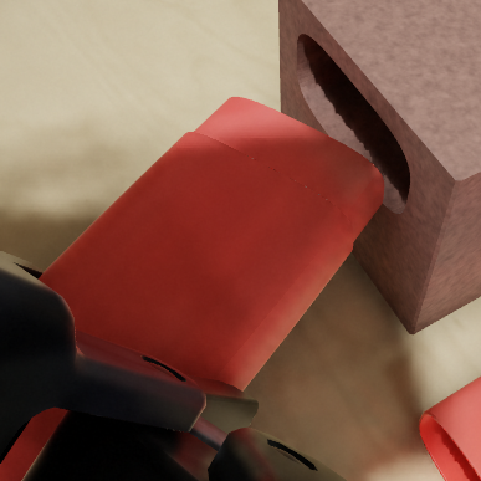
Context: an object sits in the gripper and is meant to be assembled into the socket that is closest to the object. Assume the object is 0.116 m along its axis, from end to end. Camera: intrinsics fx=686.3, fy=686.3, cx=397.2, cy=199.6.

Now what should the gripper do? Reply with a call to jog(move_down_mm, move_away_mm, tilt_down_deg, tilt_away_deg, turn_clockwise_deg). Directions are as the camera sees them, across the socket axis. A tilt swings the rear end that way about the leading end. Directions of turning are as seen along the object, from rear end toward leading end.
jog(-2.3, -6.3, -22, 14, 0)
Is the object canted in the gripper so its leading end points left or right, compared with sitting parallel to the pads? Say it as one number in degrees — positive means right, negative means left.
0.5
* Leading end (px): (305, 150)
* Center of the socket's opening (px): (348, 122)
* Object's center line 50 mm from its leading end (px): (144, 330)
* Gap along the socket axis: 9 mm
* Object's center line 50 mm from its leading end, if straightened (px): (69, 244)
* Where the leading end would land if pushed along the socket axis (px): (341, 135)
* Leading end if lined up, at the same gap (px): (310, 136)
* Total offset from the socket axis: 7 mm
